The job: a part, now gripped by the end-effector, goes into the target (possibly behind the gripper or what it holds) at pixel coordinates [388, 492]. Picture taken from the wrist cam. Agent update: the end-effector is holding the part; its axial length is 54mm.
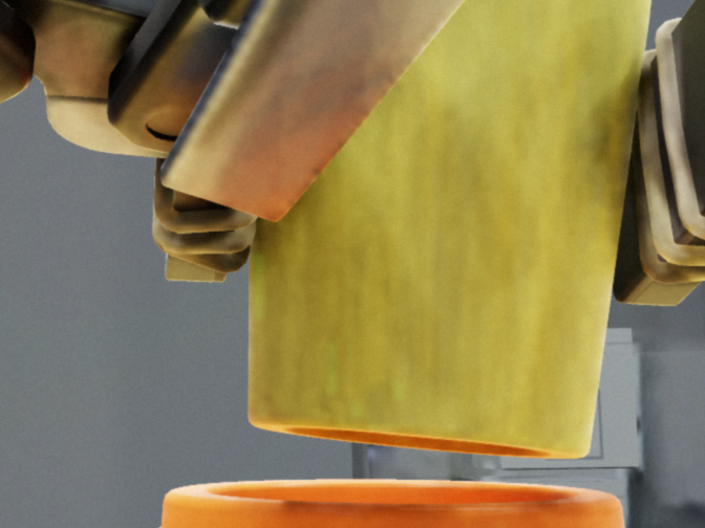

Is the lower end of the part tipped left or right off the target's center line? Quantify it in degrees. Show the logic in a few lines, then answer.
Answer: Lower end at (415, 442)
30 mm back along its center line: (434, 171)
If it were straight, that would be at (407, 167)
The difference has a component of 27.1 px right
At about 9.11 px/mm, that's 27.1 / 9.11 = 3.0 mm
Its upper end leans asin(3.0 / 30) = 6° that way, so its lower end points left
Answer: 6 degrees left
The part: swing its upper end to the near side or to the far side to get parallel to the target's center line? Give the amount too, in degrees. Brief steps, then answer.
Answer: Lower end at (415, 442)
30 mm back along its center line: (434, 171)
If it were straight, that would be at (407, 167)
The difference has a component of 2.9 px to the far side
At about 1.38 px/mm, that's 2.9 / 1.38 = 2.1 mm
Its upper end leans asin(2.1 / 30) = 4° that way, so its lower end points to the near side
Answer: 4 degrees to the near side
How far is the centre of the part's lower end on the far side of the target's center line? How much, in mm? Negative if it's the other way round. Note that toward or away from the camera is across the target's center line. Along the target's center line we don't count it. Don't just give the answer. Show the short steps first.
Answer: Lower end at (415, 442), target at (388, 492)
Gap along the axis ≈ 5.5 mm
Pushed straight in, it lands at (416, 495)
Its miss has a component of 2.5 px to the near side
Scale that way ≈ 0.58 px/mm
Offset = 2.5 / 0.58 = 4.3 mm
Answer: -4.3
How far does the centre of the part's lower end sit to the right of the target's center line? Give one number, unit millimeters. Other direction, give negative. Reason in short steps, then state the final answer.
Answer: Lower end at (415, 442), target at (388, 492)
Gap along the axis ≈ 5.5 mm
Pushed straight in, it lands at (416, 495)
Its miss has a component of 27.6 px right
Scale that way ≈ 9.31 px/mm
Offset = 27.6 / 9.31 = 3.0 mm
Answer: +3.0
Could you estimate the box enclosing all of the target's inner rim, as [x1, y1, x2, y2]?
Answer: [213, 482, 572, 504]
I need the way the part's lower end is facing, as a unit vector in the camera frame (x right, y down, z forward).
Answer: [-0.10, 0.97, -0.20]
